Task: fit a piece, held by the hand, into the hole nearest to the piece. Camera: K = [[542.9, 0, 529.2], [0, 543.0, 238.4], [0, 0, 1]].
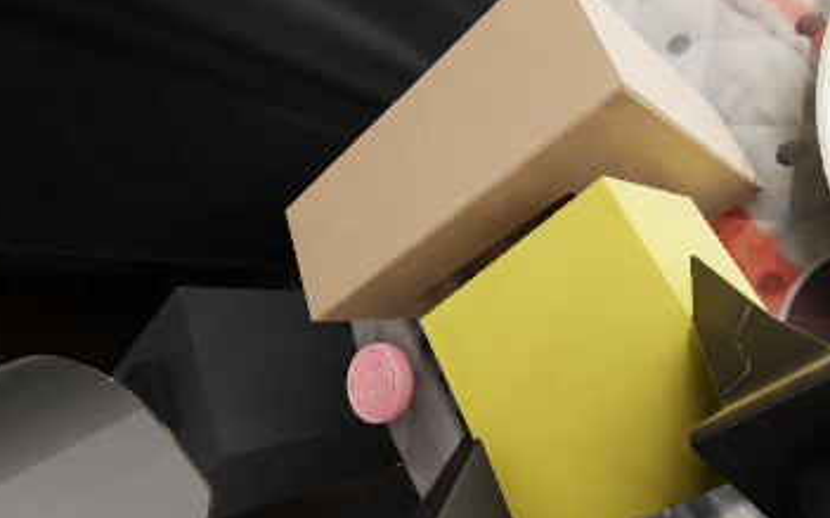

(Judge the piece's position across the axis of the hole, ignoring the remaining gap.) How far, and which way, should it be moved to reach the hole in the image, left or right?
5.9 mm left
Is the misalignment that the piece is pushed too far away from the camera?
No
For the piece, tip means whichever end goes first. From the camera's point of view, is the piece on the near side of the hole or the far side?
The near side.
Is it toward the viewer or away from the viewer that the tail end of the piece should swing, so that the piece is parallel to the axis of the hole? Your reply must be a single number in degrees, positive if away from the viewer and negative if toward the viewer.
-3
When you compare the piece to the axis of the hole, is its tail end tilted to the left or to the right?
Right
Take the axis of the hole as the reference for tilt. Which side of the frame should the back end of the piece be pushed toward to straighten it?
Left
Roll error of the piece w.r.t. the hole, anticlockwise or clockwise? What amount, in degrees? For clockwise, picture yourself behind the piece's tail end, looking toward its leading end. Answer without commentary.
0°
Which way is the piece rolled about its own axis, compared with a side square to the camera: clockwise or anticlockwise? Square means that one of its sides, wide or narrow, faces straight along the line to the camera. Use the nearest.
Anticlockwise
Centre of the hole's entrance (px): (545, 259)
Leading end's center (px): (565, 253)
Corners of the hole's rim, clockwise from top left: (409, 302), (568, 191), (663, 221), (530, 301)
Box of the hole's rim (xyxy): [409, 191, 663, 302]
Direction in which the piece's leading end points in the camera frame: [-0.47, -0.83, 0.30]
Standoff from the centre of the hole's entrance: 7.6 mm
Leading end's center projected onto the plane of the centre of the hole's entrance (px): (554, 228)
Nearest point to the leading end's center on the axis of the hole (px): (554, 281)
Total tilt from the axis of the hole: 7°
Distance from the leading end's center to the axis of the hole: 22.7 mm
